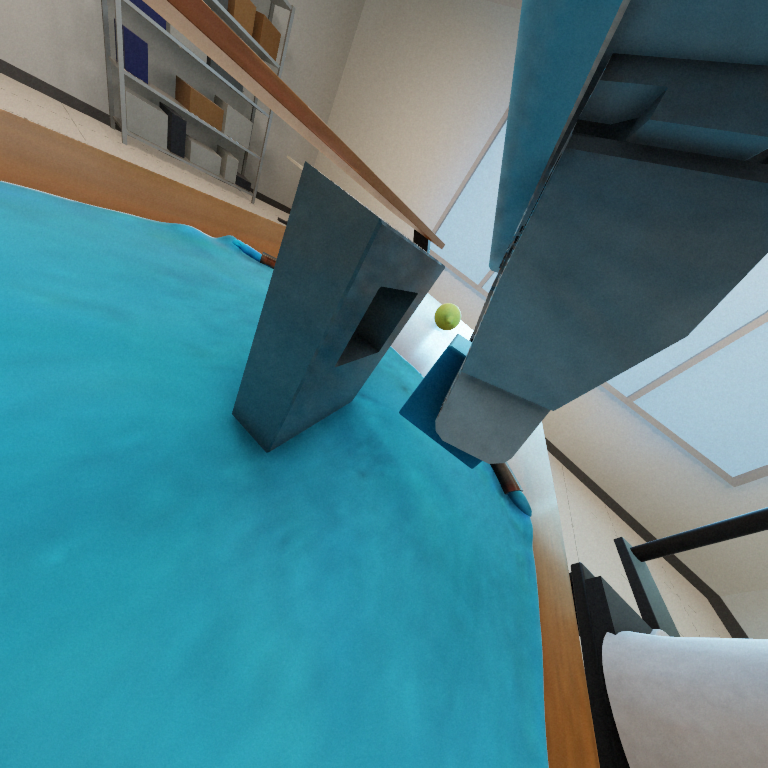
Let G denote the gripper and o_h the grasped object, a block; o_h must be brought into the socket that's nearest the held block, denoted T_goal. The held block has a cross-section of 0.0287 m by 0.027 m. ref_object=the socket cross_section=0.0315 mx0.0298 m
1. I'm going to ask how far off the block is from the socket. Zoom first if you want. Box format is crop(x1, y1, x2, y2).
crop(280, 250, 510, 480)
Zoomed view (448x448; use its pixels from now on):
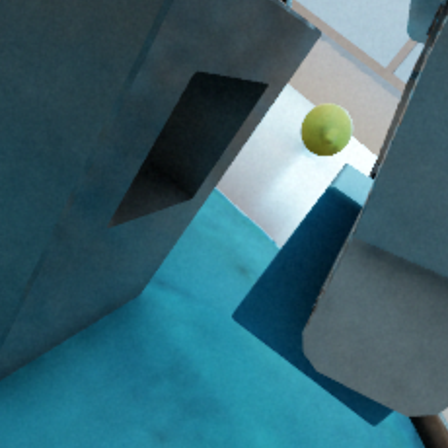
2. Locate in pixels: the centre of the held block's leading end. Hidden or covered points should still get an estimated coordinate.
[292, 233]
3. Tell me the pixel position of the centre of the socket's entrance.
[193, 151]
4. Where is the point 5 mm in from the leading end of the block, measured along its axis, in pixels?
[315, 250]
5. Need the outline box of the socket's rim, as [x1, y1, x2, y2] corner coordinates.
[105, 70, 269, 229]
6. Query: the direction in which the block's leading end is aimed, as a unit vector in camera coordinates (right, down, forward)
[-0.79, -0.60, 0.12]
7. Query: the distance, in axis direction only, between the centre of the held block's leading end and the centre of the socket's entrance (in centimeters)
2.33
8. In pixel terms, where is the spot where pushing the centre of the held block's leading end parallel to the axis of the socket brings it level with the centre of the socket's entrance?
[198, 151]
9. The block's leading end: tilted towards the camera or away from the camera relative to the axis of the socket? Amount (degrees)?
3 degrees towards
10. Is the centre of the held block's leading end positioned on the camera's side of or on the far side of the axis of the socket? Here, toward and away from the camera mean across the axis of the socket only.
Far side
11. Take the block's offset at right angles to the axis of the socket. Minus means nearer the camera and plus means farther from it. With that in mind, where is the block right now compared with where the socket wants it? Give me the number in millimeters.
+2.3 mm
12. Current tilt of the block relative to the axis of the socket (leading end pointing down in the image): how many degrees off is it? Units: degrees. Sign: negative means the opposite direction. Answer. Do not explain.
5
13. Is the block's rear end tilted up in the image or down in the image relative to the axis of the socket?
Up
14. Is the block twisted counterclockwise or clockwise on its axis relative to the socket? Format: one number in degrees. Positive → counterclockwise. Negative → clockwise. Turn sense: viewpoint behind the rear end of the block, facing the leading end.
-2
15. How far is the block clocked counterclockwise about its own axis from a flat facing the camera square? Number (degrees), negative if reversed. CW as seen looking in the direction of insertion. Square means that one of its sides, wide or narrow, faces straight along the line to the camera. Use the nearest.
18
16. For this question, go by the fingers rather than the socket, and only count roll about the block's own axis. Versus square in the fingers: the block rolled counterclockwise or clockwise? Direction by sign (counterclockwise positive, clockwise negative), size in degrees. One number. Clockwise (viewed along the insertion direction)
-2
